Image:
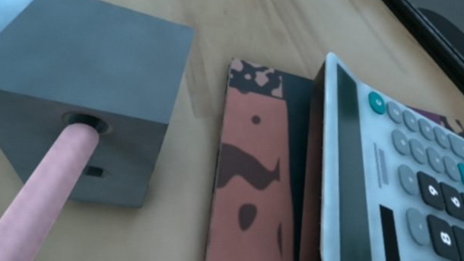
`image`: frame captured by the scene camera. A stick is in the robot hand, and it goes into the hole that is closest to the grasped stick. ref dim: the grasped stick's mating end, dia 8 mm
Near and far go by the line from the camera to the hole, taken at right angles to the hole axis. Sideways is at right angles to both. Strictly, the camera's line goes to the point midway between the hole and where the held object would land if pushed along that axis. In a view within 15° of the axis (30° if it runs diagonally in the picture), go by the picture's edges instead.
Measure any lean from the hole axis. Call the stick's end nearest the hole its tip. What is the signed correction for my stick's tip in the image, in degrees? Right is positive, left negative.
-5°
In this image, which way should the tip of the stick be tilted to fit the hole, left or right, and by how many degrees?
Left, 5 degrees
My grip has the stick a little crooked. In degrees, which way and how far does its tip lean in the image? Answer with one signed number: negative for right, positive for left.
-5°
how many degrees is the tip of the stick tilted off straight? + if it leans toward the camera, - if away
-8°
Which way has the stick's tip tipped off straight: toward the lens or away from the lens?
Away from the lens, by 8°.
